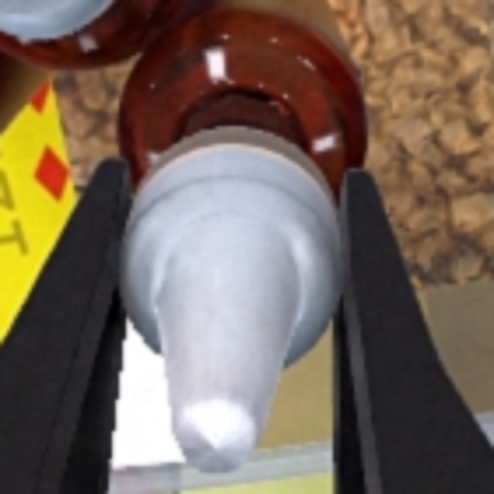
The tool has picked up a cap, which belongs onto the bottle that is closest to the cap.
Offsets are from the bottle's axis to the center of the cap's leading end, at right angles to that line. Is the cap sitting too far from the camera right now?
No

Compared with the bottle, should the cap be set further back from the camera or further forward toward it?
Further back
